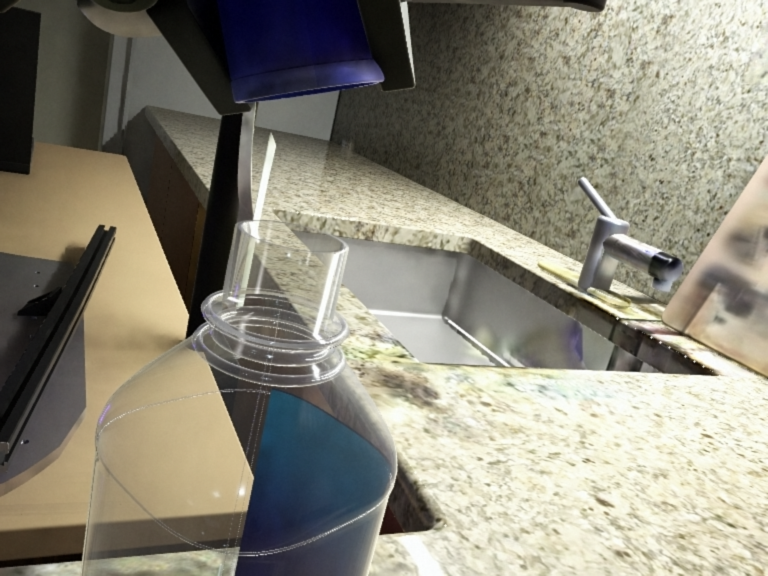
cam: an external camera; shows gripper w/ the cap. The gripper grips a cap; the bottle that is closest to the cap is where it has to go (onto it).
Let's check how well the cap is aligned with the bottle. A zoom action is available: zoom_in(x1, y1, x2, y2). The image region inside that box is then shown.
zoom_in(140, 0, 500, 360)
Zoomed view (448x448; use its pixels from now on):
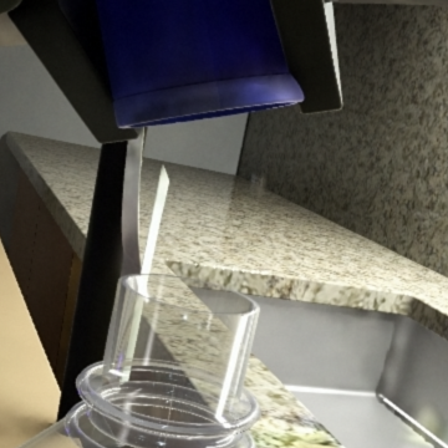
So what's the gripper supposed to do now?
Tilt the cap's rear end 21 degrees to the right and 3 degrees nearer to the camera, pivoting on its bottom. Move the cap 2.1 mm to the right and 2.0 mm further from the camera. Then guide it straight on.
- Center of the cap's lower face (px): (211, 114)
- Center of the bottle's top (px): (190, 293)
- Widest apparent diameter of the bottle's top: 145 px
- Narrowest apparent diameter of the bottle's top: 33 px
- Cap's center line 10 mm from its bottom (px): (201, 50)
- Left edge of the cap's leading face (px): (118, 128)
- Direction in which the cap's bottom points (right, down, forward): [0.14, 0.96, 0.26]
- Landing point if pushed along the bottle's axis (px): (177, 293)
